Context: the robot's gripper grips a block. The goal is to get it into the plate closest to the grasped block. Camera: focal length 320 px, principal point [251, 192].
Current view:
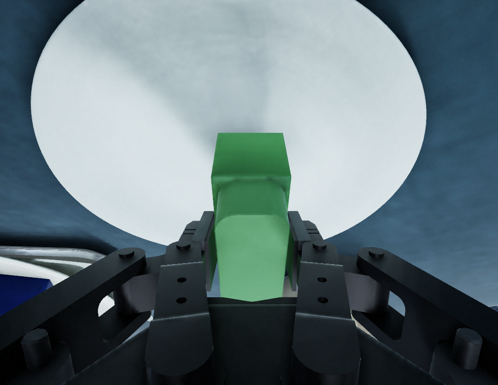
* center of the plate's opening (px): [230, 171]
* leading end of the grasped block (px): [250, 184]
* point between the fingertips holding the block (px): [251, 234]
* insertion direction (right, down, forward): [0.00, -0.79, 0.61]
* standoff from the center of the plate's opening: 12.7 mm
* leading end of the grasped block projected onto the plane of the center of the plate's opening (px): [250, 167]
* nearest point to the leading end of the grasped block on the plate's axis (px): [229, 188]
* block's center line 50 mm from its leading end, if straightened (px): [250, 270]

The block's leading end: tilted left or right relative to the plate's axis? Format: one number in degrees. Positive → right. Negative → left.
0

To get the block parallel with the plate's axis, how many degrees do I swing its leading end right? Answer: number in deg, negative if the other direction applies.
0

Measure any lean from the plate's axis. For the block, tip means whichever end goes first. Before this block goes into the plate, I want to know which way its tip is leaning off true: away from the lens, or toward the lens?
Away from the lens

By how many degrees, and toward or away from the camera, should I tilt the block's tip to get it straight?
14 degrees, toward the camera.

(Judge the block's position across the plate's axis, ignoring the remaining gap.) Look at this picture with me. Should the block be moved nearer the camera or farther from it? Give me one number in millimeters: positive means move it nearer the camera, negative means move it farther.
-3.5 mm

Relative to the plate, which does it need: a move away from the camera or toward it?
away
